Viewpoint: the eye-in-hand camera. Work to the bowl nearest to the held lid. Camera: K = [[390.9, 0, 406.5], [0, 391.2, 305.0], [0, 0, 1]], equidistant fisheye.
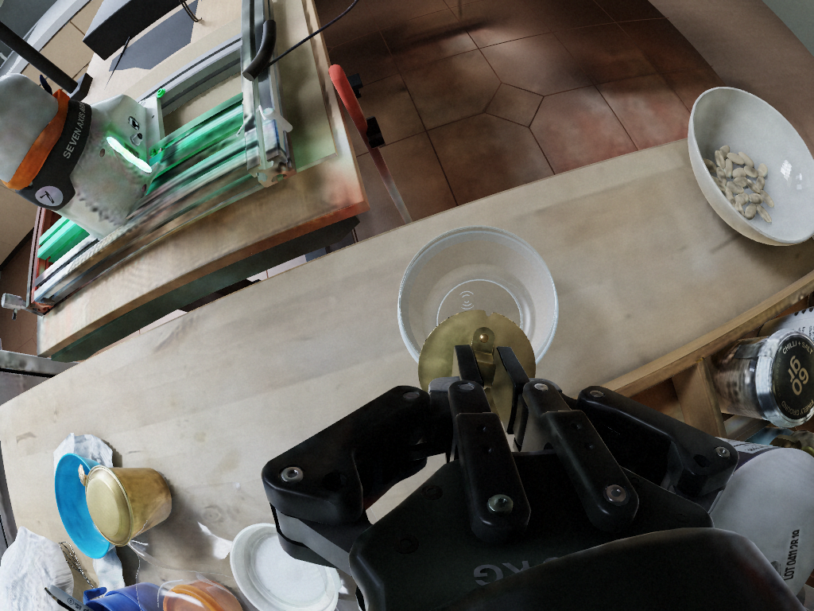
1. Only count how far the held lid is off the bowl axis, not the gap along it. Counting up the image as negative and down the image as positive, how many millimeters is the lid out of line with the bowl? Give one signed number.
+36.9 mm

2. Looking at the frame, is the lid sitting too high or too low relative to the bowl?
Too low

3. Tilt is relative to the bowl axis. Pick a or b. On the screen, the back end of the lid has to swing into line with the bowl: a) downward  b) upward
b

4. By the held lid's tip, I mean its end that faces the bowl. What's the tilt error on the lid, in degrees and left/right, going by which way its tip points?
4.7° left

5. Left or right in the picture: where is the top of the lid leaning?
Right
